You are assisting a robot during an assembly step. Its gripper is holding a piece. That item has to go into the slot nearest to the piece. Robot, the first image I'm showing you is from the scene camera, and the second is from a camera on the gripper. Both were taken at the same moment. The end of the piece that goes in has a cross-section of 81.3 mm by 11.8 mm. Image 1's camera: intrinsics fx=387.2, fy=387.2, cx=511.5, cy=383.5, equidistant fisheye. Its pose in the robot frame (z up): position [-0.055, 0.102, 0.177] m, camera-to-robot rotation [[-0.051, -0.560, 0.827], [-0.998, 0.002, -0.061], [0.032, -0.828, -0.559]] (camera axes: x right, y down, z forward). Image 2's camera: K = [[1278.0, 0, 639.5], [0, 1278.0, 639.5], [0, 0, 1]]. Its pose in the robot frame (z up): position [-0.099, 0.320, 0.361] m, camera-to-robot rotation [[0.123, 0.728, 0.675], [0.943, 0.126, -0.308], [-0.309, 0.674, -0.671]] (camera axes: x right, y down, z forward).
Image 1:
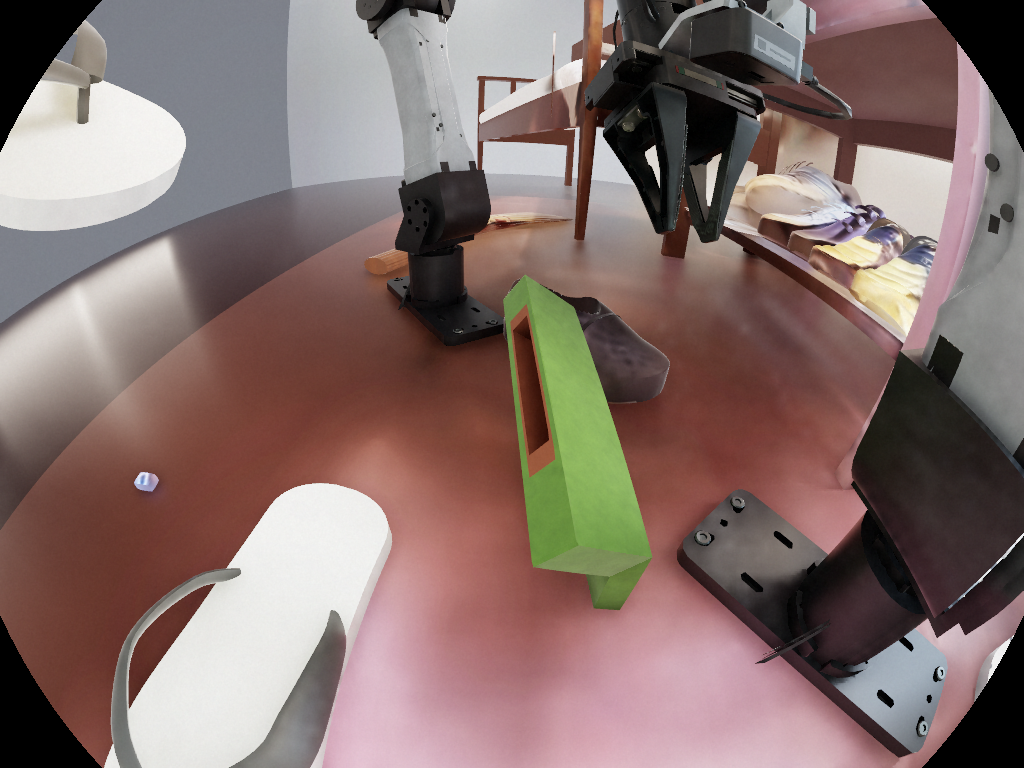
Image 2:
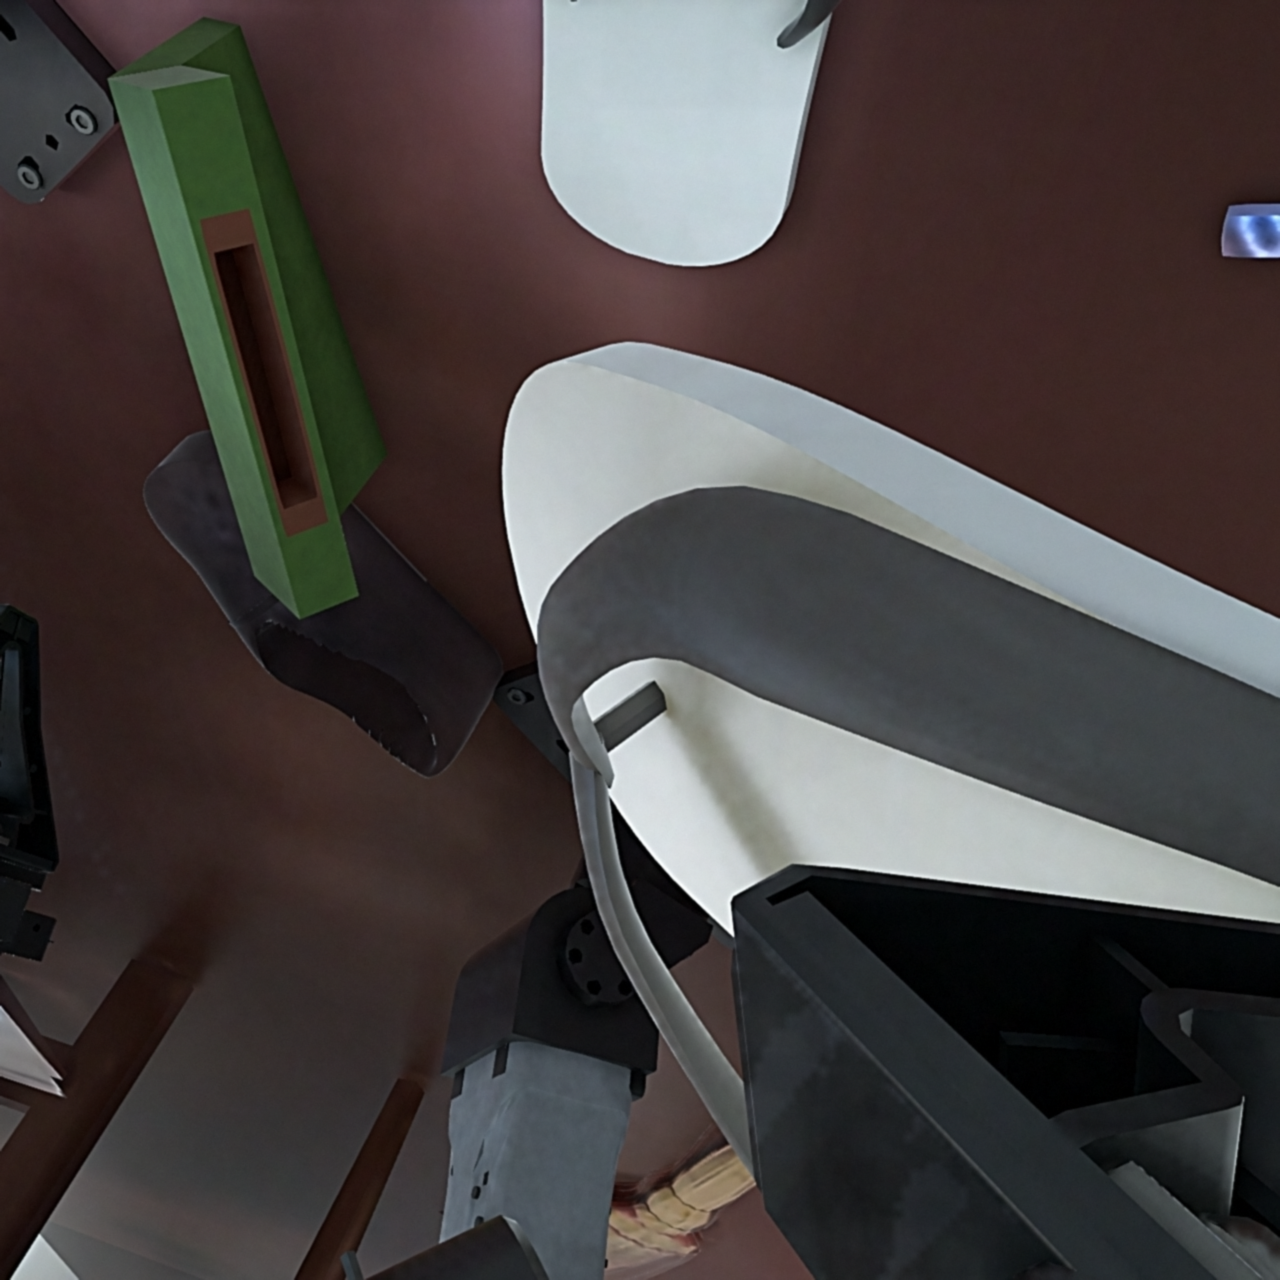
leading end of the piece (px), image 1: (161, 185)
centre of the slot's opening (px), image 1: (527, 375)
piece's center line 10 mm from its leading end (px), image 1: (142, 176)
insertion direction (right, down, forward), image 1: [0.79, 0.39, 0.47]
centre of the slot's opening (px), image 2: (269, 382)
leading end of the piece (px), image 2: (539, 560)
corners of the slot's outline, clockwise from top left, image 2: (212, 253), (254, 242), (319, 496), (283, 509)
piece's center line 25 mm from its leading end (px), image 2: (598, 596)
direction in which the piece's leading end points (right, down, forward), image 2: [-0.51, -0.32, 0.80]
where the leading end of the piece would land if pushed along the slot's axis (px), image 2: (233, 360)
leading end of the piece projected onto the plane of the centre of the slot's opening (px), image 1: (543, 378)
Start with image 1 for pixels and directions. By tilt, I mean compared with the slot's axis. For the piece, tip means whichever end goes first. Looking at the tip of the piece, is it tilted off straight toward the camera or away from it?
Away
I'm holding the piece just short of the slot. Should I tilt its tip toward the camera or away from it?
Toward the camera.
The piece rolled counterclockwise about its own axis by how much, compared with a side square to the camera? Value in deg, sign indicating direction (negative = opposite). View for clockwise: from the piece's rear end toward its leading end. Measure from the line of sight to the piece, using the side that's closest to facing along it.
-33
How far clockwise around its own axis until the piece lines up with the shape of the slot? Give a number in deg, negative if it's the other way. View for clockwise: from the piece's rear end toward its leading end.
1
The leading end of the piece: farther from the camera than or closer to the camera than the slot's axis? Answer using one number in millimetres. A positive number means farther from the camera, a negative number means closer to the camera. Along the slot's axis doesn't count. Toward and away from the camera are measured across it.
-13.0
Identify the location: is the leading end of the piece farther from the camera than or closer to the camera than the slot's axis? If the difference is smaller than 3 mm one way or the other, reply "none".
closer
